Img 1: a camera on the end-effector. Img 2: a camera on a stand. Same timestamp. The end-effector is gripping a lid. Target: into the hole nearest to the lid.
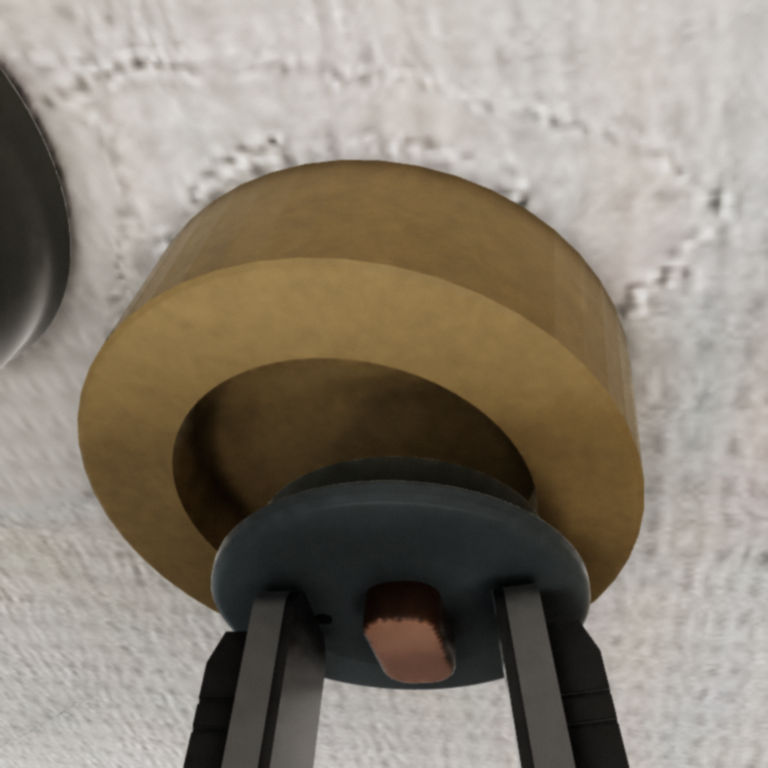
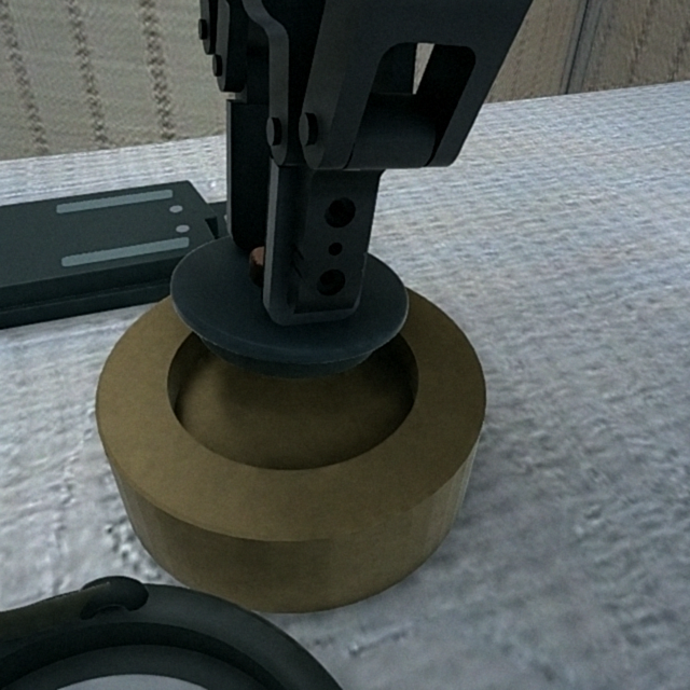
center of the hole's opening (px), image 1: [351, 503]
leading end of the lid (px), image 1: [401, 544]
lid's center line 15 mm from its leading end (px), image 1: [398, 624]
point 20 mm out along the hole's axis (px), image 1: [329, 594]
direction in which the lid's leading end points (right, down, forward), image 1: [0.05, -0.73, 0.68]
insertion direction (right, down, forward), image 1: [0.15, -0.64, 0.76]
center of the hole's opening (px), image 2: [294, 369]
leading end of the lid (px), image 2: [289, 322]
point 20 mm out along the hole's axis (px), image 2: [292, 310]
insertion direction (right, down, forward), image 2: [-0.03, 0.75, 0.67]
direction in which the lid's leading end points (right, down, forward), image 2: [-0.12, 0.81, 0.57]
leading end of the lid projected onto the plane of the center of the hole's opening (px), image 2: [289, 344]
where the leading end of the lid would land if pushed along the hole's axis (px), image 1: [407, 510]

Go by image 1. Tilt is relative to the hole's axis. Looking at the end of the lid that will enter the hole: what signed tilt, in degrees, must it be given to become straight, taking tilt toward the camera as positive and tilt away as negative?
-6°

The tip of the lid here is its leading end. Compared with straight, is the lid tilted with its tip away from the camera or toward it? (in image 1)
It's tilted with its tip toward the camera.

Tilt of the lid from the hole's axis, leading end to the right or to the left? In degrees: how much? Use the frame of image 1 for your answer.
left, 6°

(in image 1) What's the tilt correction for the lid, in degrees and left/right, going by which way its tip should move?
6° right
